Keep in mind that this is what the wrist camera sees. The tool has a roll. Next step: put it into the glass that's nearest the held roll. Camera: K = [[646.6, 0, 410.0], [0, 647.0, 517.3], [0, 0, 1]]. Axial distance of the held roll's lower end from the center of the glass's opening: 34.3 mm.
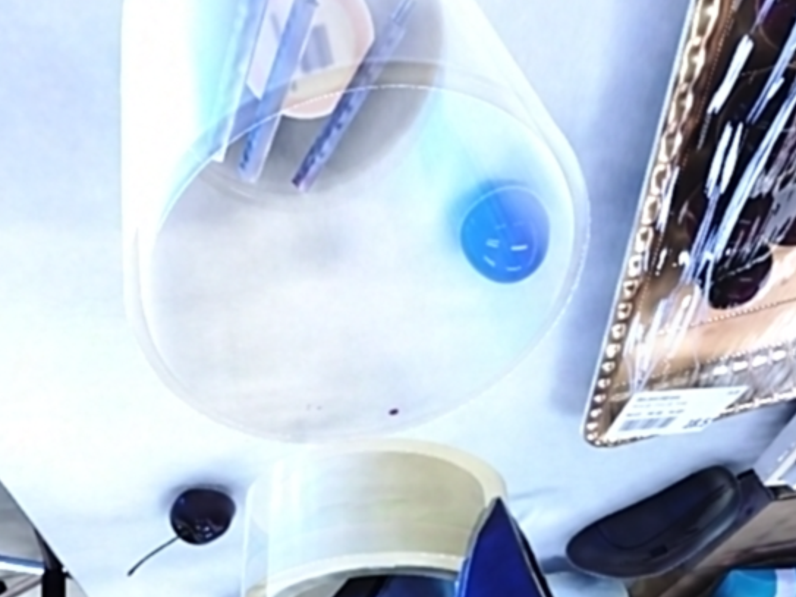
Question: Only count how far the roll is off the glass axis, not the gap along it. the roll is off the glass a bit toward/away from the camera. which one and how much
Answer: away, 6.9 mm
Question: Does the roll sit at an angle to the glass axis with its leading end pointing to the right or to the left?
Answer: Right
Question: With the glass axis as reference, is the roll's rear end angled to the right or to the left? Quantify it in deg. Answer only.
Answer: Left, 11°
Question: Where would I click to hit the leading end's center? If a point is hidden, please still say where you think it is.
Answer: (378, 506)
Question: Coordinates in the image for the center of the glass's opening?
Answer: (371, 310)
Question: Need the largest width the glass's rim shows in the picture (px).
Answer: 442 px
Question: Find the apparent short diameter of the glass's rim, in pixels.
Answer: 338 px
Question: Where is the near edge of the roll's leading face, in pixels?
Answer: (353, 437)
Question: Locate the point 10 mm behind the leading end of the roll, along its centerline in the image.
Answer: (381, 564)
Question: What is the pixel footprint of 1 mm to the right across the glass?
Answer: 5.7
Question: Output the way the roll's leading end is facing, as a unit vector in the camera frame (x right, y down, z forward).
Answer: [-0.06, -0.90, 0.44]
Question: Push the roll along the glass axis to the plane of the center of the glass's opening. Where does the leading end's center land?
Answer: (337, 349)
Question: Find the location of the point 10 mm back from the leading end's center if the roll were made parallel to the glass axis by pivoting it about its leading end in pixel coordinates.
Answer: (393, 562)
